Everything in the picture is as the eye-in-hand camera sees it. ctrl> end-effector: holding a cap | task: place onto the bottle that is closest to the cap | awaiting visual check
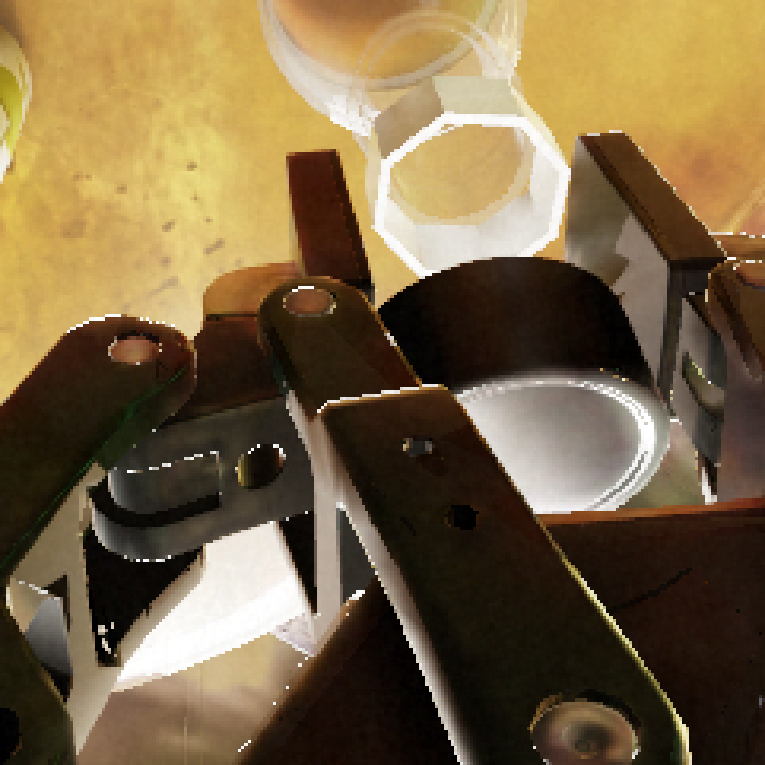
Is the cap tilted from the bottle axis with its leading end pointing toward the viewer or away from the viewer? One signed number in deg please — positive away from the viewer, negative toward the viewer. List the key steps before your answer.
If it were straight, the cap would be seen about 38° from end-on
It's seen about 53° from end-on
Its back end leans 53 - 38 = 15° away from the viewer, so its leading end points toward the viewer
Answer: -15
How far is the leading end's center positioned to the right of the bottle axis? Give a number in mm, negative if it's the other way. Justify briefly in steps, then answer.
Leading end at (484, 349), bottle at (471, 199)
Gap along the axis ≈ 35.9 mm
Pushed straight on, it lands at (440, 205)
Its miss has a component of 31.3 px to the left
Scale that way ≈ 6.73 px/mm
Offset = 31.3 / 6.73 = 4.7 mm
Answer: -4.7
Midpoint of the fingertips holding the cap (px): (449, 211)
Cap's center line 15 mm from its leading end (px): (513, 451)
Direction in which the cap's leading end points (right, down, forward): [-0.08, -0.66, 0.74]
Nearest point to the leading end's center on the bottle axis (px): (522, 342)
